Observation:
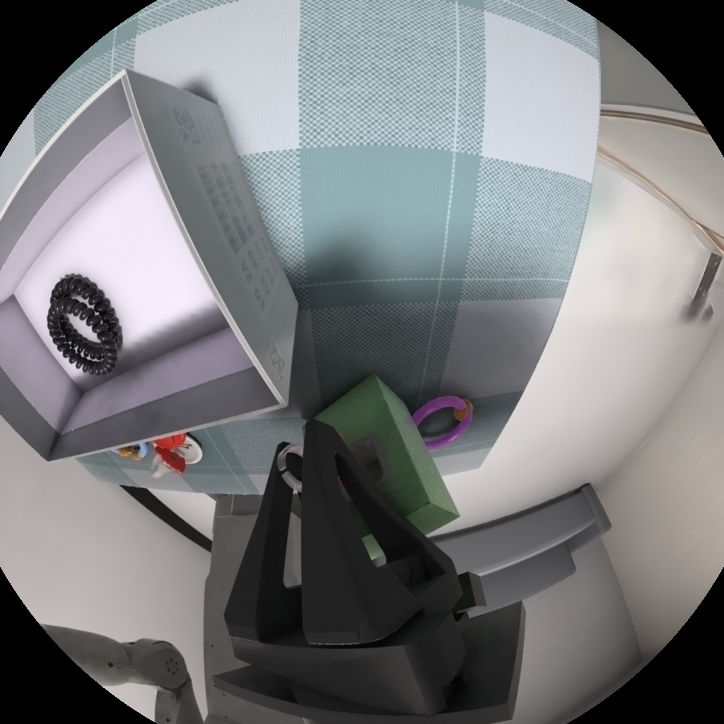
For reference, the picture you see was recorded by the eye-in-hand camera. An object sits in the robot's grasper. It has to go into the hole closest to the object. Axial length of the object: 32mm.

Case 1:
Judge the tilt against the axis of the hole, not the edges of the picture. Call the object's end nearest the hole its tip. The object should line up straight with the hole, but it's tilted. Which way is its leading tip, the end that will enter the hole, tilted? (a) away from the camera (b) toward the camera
a

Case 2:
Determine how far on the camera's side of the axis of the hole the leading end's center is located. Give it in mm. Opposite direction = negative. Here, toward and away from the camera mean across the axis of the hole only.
-1.8

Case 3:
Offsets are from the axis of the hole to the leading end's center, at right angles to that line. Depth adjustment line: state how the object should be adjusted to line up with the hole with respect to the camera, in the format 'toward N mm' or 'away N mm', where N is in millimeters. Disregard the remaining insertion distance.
toward 1.8 mm
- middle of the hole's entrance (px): x=356, y=469
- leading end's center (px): x=336, y=459
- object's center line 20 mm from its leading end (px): x=305, y=466
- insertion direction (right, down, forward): [0.59, 0.57, 0.57]
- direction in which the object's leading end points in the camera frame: [0.55, 0.13, 0.83]
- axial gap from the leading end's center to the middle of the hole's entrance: 12.6 mm
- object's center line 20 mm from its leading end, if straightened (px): x=305, y=441
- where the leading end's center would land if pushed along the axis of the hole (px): x=353, y=469
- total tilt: 30°
